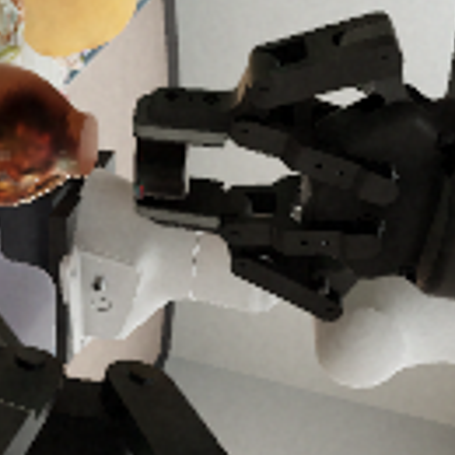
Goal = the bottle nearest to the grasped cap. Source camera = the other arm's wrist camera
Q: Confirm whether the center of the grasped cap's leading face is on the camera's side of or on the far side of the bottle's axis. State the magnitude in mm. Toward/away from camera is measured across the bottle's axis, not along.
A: Hard to tell from this view: probably between 10.0 mm to the camera's side and 10.0 mm to the far side. I'd look again from closer, or from another side.
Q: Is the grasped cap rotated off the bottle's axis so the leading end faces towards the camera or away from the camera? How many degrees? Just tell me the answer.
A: 7° towards
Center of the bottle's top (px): (89, 145)
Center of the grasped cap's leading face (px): (139, 157)
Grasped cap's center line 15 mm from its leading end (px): (174, 159)
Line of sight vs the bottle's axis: 71°
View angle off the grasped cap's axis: 82°
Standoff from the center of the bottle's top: 22.0 mm
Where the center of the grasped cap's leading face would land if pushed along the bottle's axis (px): (90, 150)
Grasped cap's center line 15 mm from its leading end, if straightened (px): (174, 161)
